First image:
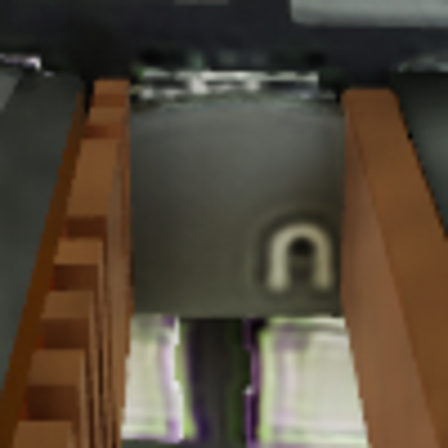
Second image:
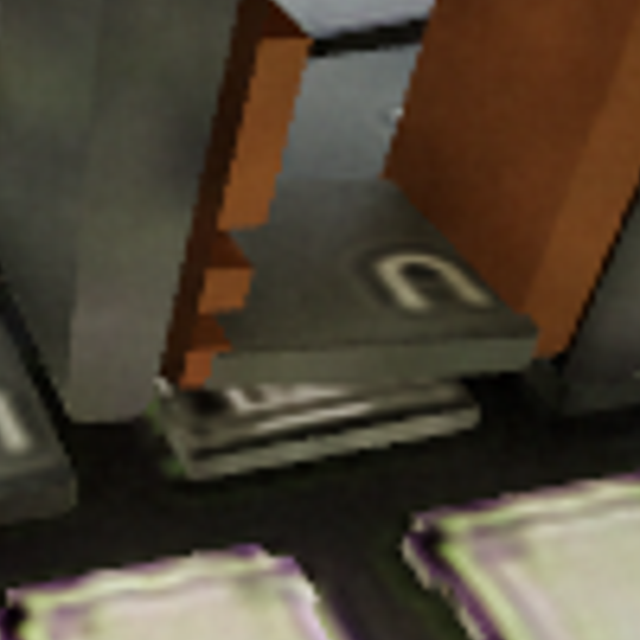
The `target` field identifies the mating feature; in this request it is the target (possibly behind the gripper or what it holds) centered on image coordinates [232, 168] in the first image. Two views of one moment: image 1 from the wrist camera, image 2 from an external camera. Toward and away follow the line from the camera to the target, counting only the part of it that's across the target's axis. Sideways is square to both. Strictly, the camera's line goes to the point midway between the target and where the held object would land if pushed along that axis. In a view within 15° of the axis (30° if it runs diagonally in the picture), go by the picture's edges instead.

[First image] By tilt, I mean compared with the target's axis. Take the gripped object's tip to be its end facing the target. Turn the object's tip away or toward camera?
toward

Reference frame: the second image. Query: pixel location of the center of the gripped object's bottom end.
(303, 290)

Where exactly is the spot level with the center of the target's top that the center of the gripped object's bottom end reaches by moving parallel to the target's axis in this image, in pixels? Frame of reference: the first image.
(241, 169)

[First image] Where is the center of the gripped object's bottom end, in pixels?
(236, 199)

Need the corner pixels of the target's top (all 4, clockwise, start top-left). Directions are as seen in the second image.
(105, 306), (359, 257), (482, 407), (193, 462)

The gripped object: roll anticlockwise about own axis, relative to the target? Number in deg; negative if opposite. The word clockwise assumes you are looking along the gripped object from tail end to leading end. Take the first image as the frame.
-2.3

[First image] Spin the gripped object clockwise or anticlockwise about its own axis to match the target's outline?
anticlockwise

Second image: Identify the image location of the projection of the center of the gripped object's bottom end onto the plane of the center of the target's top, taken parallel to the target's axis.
(294, 352)

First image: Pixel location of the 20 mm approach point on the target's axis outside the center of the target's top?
(190, 366)

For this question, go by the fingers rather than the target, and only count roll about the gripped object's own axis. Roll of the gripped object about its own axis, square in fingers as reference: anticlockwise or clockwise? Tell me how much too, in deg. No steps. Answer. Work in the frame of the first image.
clockwise, 1.3°

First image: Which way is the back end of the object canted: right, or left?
It's canted right.

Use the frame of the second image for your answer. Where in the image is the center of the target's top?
(281, 353)

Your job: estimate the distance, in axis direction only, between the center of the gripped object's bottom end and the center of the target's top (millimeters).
3.7 mm
